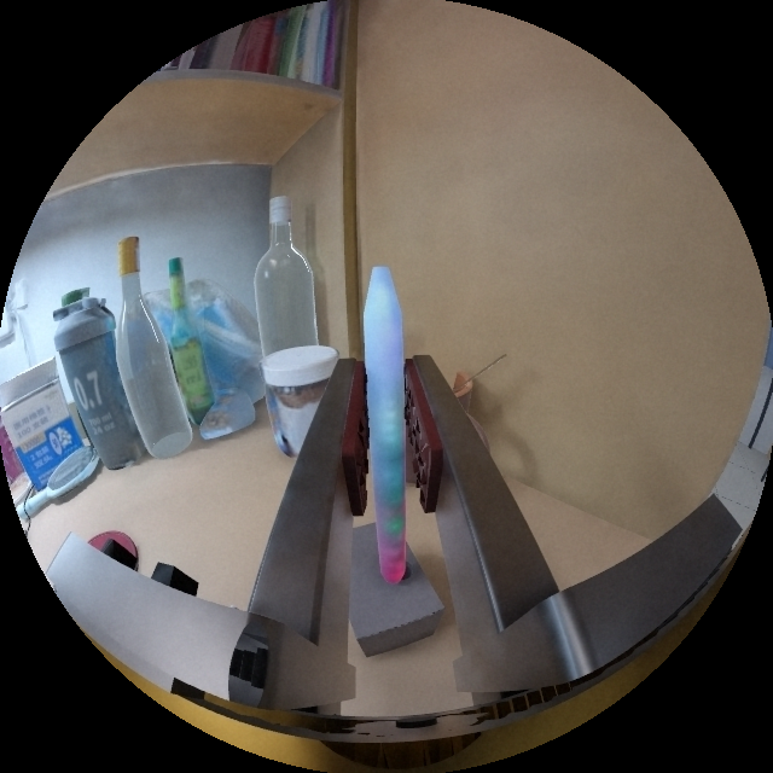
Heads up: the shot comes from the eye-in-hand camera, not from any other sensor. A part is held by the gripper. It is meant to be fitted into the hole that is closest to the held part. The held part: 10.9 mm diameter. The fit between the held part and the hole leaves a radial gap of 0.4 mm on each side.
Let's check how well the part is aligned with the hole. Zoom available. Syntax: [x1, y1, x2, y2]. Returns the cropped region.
[330, 480, 460, 610]
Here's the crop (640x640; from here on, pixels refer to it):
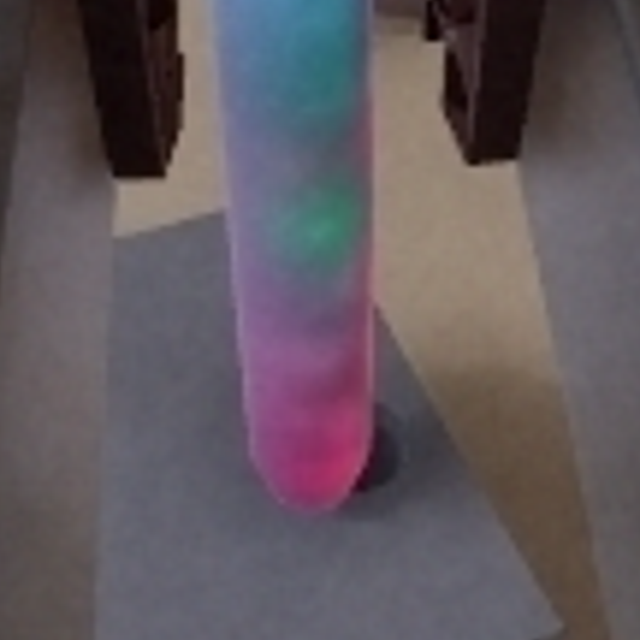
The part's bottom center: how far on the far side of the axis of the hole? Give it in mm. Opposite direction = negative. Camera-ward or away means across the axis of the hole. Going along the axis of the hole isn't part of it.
-5.4
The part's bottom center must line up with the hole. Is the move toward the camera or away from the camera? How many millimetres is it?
Away, 5.4 mm
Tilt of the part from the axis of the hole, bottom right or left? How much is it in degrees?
Right, 1°
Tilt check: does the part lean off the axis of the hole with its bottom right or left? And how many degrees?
Right, 1°
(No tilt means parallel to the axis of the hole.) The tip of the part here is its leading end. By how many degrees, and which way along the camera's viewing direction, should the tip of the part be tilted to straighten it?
5° away from the camera
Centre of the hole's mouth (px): [349, 443]
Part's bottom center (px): [311, 478]
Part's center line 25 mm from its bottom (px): [304, 326]
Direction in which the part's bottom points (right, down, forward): [0.04, 0.95, 0.30]
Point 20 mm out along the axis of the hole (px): [352, 342]
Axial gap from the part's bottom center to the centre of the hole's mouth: 2.7 mm
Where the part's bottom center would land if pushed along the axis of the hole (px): [311, 489]
